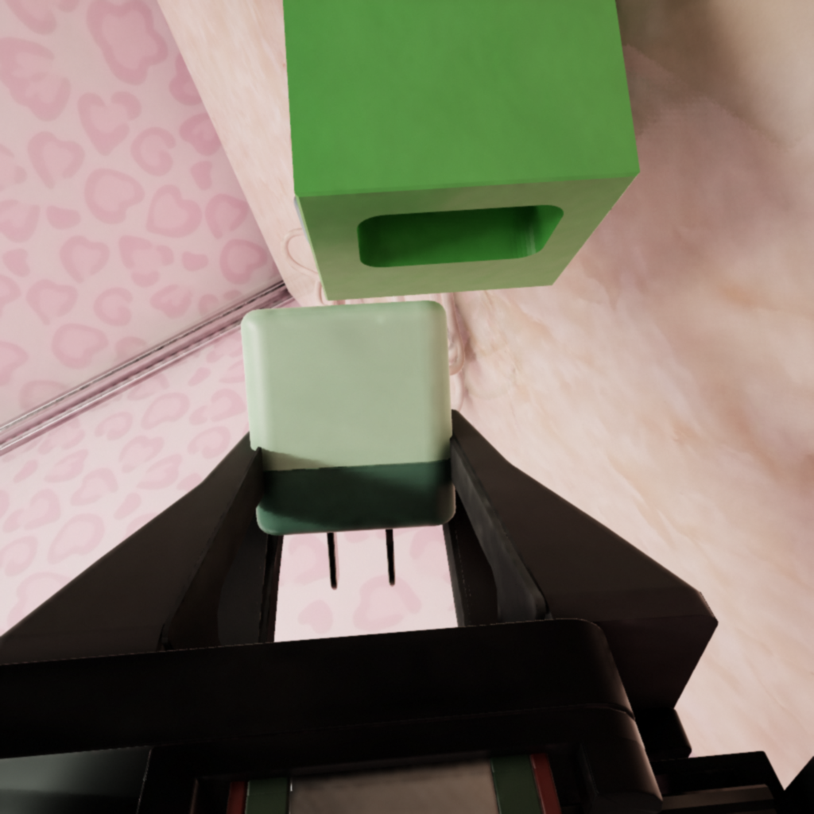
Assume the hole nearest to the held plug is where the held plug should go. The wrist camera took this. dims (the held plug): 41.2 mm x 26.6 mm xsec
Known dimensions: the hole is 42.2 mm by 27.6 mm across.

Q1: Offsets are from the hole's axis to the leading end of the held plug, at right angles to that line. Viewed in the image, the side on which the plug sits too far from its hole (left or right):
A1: Left

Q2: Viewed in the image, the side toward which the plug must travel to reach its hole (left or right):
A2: Right

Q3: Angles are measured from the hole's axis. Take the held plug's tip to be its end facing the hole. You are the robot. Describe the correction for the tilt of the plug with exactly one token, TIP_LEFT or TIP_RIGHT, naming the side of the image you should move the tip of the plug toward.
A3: TIP_LEFT

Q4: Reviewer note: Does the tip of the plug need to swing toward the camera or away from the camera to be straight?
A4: The tip needs to swing 15° away from the camera.
